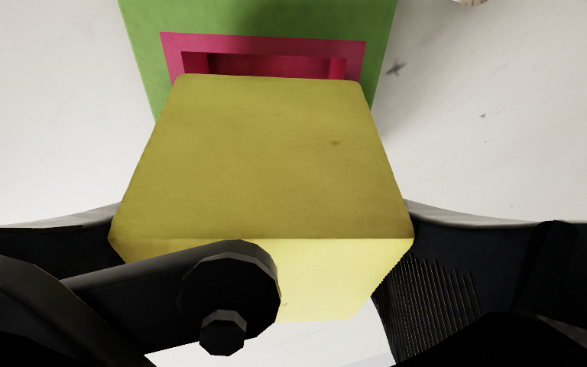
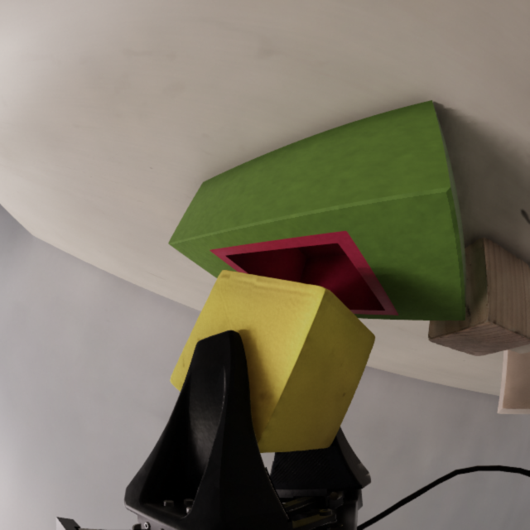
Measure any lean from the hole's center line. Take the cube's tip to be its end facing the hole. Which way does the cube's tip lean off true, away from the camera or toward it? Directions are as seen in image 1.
Toward
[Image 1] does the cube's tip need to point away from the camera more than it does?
yes
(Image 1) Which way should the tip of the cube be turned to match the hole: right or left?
Right
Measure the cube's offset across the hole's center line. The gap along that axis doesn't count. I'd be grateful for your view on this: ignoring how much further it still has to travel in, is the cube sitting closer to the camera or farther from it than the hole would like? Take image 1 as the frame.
farther
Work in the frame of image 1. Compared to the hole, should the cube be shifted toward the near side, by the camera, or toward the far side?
Toward the near side, 1.6 mm.
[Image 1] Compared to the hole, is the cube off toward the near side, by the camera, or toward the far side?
Toward the far side, 1.6 mm.
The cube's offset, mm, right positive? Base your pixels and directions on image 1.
2.2 mm
